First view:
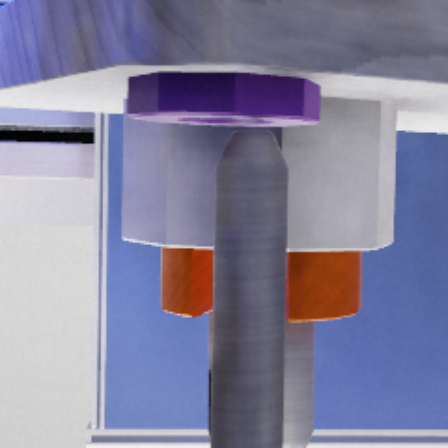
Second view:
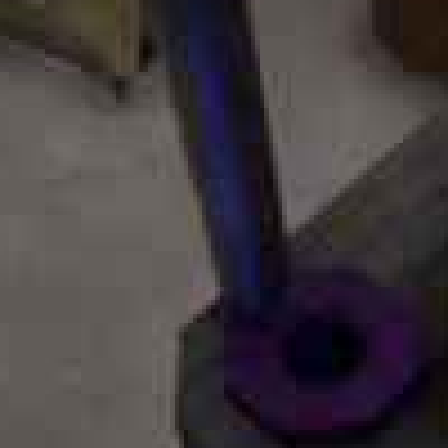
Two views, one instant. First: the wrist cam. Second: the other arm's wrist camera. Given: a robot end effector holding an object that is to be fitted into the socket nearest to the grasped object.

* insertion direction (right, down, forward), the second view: [0.00, 0.50, 0.87]
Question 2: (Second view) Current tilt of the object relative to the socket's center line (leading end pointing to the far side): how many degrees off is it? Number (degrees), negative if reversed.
-1
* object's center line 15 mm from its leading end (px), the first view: [249, 288]
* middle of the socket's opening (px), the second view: [321, 343]
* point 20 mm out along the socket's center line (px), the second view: [306, 196]
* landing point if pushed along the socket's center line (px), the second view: [260, 307]
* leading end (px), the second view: [259, 300]
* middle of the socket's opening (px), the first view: [224, 121]
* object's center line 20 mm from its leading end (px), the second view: [227, 145]
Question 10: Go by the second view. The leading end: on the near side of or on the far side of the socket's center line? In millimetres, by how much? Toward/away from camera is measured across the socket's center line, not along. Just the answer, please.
5 mm to the far side
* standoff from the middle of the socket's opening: 1 mm
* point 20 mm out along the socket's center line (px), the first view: [221, 317]
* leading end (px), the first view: [252, 131]
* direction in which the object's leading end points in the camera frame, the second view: [0.02, 0.50, 0.86]
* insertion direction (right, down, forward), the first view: [0.03, -1.00, -0.06]
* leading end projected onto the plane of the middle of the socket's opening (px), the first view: [253, 117]
